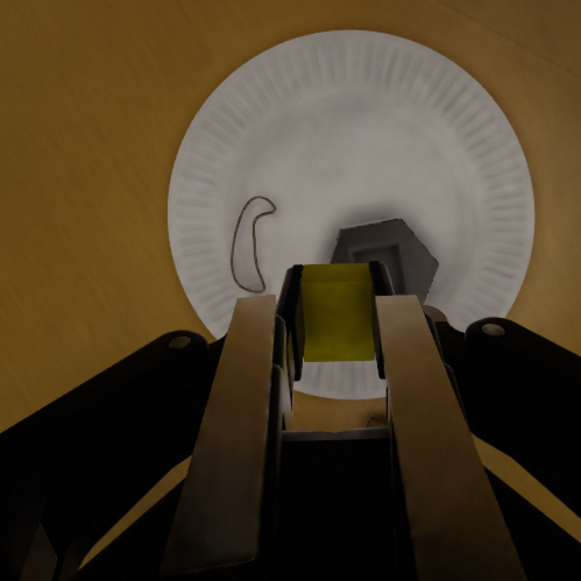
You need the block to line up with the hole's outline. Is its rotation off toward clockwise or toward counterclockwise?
It's off toward clockwise.

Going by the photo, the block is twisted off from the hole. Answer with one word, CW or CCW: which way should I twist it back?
CCW

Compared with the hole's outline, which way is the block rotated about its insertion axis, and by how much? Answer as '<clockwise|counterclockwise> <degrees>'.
clockwise 9

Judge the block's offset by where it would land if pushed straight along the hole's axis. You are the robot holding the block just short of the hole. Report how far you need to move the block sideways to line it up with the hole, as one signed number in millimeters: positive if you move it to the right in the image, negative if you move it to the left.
+27.0 mm

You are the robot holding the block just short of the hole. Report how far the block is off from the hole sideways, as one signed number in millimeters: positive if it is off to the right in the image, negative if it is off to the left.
-27.0 mm

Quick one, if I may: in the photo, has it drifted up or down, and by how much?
Up, 6.2 mm

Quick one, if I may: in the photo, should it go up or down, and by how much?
Down, 6.2 mm

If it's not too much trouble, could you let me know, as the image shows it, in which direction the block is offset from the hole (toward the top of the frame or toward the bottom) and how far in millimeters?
Toward the top of the frame, 6.2 mm

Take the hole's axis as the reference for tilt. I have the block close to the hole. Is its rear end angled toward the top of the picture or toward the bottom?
Bottom
